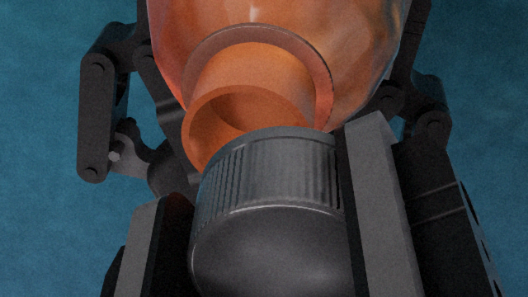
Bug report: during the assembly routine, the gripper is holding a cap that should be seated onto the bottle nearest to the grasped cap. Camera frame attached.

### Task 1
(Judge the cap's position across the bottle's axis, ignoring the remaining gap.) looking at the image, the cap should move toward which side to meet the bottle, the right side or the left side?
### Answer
the left side

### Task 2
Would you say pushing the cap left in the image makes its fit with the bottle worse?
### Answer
No

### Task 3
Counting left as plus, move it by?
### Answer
9 mm

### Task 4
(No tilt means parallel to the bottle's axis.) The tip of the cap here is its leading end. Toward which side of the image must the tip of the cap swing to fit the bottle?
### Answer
Right
